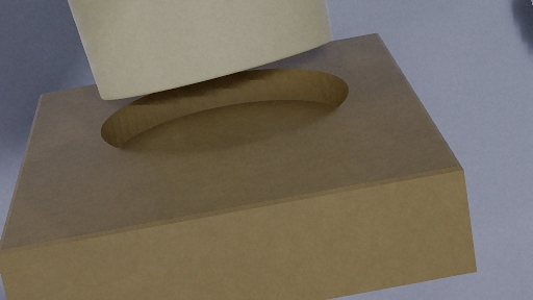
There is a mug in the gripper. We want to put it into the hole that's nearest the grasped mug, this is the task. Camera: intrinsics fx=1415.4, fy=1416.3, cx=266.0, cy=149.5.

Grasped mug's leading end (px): [217, 68]
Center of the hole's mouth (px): [224, 108]
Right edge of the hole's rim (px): [347, 85]
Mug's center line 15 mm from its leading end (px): [204, 17]
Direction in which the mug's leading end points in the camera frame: [0.25, 0.96, 0.13]
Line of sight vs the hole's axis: 73°
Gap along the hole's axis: 10.0 mm
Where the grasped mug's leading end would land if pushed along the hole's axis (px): [223, 101]
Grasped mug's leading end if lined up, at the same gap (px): [218, 74]
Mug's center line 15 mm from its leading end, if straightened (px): [208, 17]
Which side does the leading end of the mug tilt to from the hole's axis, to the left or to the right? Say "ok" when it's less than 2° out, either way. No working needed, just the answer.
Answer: Right
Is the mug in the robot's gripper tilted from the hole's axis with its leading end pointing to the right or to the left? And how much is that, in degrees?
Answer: Right, 4°
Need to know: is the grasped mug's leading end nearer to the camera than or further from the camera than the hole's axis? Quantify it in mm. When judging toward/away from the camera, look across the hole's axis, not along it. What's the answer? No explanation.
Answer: Further, 6.4 mm
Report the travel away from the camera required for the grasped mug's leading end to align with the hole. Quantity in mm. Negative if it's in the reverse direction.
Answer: -6.4
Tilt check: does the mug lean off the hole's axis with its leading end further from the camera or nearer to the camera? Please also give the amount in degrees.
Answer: Nearer, 11°
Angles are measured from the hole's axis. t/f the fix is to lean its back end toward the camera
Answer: true
